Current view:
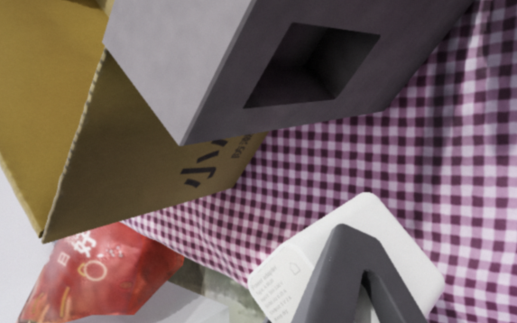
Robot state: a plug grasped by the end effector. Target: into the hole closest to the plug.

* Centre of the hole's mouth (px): x=318, y=68
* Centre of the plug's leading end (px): x=311, y=229
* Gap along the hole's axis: 31.2 mm
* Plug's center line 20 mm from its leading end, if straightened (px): x=353, y=282
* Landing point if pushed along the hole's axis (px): x=252, y=156

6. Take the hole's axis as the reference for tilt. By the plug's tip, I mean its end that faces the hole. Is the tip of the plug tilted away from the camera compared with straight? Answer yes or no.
no

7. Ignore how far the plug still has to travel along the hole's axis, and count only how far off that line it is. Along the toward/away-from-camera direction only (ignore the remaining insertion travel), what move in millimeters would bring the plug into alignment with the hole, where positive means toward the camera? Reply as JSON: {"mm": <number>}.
{"mm": 16.1}
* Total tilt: 6°
